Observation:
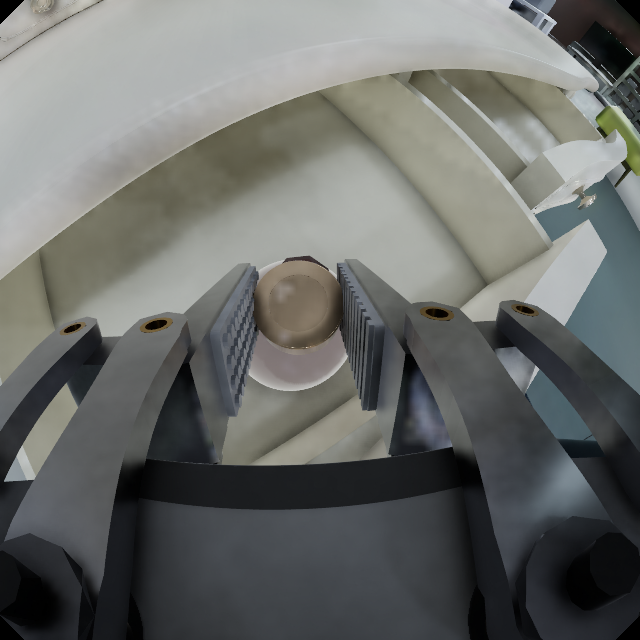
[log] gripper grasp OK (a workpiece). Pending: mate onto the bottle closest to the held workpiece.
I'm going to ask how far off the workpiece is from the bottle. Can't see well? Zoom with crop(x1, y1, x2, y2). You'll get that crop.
crop(190, 210, 410, 430)
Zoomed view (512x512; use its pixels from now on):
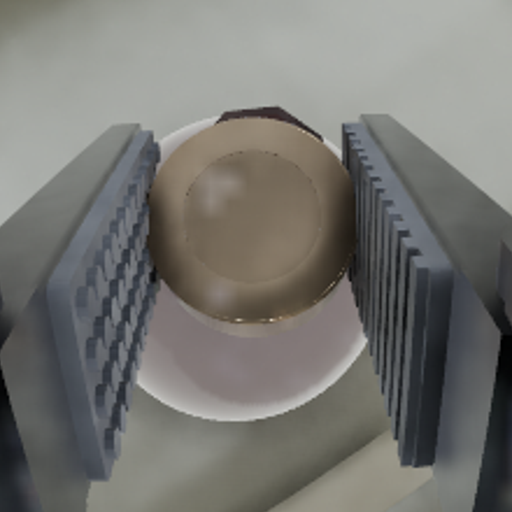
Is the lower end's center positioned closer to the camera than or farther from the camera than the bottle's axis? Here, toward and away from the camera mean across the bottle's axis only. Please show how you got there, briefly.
Lower end at (254, 242), bottle at (261, 169)
Gap along the axis ≈ 4.4 mm
Pushed straight on, it lands at (252, 249)
Its miss has a component of 80.5 px closer to the camera
Scale that way ≈ 5.9 px/mm
Offset = 80.5 / 5.9 = 13.6 mm
Final answer: Closer
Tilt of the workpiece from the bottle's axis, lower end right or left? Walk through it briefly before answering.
Lower end at (254, 242)
10 mm back along its center line: (252, 224)
If it were straight, that would be at (259, 224)
The difference has a component of 6.4 px left
At about 7.2 px/mm, that's 6.4 / 7.2 = 0.9 mm
Its upper end leans asin(0.9 / 10) = 5° that way, so its lower end points right
Final answer: Right
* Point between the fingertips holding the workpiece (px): (252, 196)
